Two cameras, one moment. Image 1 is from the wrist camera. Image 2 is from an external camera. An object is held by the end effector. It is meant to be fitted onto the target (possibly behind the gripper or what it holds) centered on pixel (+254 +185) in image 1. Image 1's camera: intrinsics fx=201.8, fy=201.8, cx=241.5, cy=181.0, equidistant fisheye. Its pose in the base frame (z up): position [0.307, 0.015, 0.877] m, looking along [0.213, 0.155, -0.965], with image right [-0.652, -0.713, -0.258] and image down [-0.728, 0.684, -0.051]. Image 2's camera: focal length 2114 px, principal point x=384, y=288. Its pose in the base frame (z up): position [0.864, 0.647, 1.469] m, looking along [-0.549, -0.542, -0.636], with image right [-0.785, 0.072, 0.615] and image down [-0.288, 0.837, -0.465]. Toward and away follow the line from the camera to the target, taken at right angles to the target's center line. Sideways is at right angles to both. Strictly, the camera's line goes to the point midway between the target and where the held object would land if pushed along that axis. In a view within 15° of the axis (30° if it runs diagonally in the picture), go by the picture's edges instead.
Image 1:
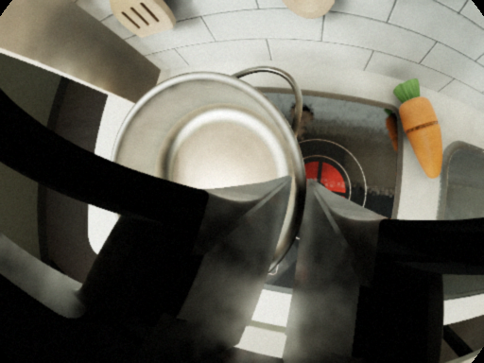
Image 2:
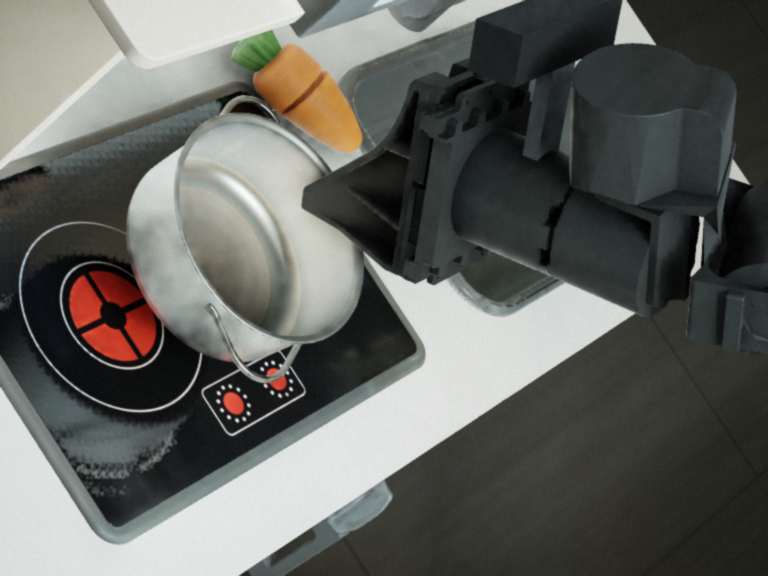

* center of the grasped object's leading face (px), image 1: x=219, y=179
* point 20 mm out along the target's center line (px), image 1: x=249, y=184
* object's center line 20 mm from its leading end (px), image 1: x=207, y=182
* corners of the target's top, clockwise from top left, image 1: x=158, y=95, x=396, y=110, x=370, y=296, x=136, y=243
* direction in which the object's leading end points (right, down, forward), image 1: [0.29, -0.09, 0.95]
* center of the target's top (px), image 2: x=186, y=287
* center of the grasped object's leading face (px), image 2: x=206, y=263
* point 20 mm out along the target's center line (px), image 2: x=208, y=269
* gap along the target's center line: 38.3 mm
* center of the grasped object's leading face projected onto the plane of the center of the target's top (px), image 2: x=164, y=298
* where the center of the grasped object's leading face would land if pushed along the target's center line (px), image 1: x=234, y=182
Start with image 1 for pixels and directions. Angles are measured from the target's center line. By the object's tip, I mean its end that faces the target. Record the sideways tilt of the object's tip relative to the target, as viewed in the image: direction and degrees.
Right, 2°
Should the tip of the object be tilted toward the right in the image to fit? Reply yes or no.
no
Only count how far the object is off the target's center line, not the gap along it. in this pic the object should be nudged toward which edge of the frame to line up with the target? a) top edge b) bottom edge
b
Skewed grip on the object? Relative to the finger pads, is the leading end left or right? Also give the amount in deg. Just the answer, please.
0°
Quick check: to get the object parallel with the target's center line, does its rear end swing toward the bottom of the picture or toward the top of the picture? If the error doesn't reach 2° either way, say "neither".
up
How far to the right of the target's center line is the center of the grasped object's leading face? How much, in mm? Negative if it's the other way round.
-18.0
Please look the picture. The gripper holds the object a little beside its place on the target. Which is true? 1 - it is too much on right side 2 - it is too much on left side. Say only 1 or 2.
2
